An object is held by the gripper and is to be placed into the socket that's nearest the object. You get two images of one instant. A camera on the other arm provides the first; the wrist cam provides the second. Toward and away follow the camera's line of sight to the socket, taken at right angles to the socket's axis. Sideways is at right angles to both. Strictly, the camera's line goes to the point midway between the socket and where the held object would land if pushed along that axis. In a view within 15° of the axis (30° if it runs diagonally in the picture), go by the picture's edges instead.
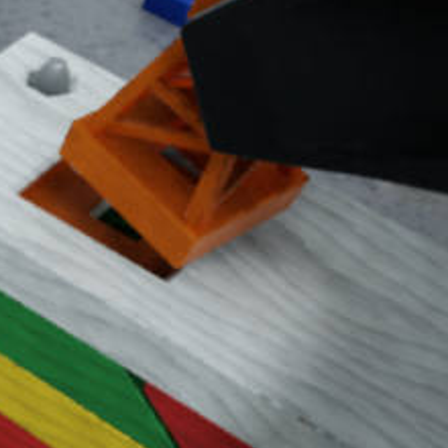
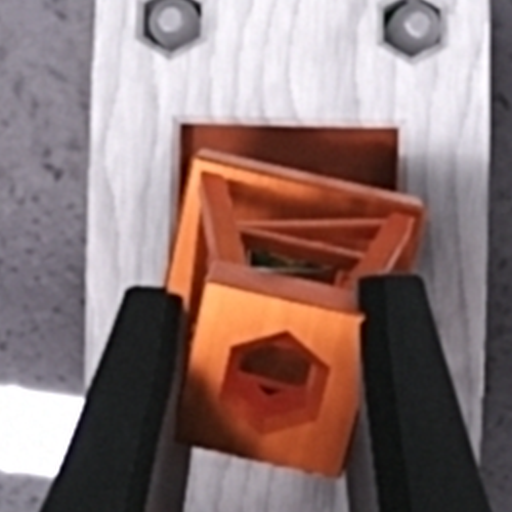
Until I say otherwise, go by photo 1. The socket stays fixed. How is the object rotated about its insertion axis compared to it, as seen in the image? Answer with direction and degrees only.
clockwise 12 degrees
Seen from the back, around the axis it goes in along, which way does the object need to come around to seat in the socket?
Counterclockwise
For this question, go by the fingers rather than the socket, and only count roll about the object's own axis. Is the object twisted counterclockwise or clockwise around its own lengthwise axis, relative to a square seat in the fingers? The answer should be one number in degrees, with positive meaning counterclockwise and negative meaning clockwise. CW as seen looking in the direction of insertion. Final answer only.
-12
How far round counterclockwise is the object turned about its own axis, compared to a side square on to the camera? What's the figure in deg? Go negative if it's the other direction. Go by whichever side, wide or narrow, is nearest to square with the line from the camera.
-23
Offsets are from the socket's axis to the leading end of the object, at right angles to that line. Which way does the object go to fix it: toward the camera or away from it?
Away from the camera, 2 mm.
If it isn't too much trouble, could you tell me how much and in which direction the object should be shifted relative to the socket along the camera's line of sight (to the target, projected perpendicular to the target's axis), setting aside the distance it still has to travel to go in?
2 mm away from the camera
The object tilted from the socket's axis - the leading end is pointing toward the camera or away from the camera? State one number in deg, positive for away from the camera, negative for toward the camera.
3
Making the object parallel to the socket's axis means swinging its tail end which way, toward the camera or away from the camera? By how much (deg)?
Away, 3 degrees
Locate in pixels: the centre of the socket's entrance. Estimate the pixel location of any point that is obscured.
[135, 192]
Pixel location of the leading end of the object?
[172, 182]
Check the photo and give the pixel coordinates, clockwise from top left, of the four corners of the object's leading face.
[55, 154], [170, 101], [288, 210], [174, 272]
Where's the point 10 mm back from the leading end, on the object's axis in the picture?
[197, 140]
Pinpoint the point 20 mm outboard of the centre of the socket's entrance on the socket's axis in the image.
[170, 98]
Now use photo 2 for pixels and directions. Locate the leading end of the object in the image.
[284, 281]
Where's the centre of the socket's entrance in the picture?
[287, 235]
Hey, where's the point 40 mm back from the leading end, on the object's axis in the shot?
[274, 380]
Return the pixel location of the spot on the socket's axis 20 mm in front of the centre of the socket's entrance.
[287, 246]
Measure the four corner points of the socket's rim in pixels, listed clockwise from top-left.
[175, 118], [404, 123], [400, 350], [169, 345]
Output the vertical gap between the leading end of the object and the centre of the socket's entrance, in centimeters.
0.6 cm
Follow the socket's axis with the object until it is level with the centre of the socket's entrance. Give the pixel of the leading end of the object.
[285, 276]
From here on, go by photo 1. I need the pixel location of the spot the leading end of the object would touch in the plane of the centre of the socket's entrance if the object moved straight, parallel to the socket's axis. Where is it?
[162, 207]
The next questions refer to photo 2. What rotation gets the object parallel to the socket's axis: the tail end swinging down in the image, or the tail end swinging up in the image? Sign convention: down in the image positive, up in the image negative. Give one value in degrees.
-8
